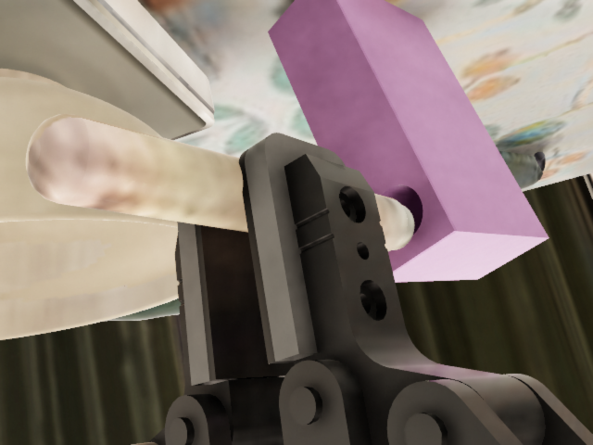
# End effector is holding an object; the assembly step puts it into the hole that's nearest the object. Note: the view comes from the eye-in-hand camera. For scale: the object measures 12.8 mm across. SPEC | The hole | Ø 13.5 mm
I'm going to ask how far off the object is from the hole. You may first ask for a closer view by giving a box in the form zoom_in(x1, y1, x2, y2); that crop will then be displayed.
zoom_in(330, 150, 470, 290)
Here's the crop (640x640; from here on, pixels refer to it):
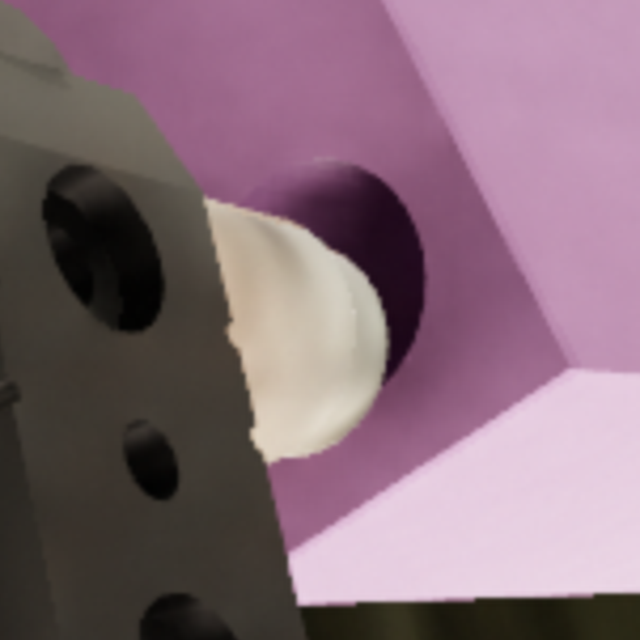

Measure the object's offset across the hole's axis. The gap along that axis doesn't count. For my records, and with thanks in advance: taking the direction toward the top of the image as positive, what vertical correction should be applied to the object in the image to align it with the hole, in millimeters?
+3.5 mm

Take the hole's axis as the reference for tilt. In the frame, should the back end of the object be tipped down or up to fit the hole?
down

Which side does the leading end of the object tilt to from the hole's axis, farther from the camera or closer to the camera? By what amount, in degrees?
0 degrees

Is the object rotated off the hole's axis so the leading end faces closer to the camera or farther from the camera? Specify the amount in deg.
0 degrees

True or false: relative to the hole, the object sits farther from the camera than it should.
False

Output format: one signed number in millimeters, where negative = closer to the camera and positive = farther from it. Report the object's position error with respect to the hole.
-1.4
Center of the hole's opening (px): (315, 286)
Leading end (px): (307, 353)
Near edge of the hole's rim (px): (425, 295)
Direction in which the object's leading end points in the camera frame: [0.69, 0.12, 0.72]
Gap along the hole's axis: 2.2 mm
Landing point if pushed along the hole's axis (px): (332, 355)
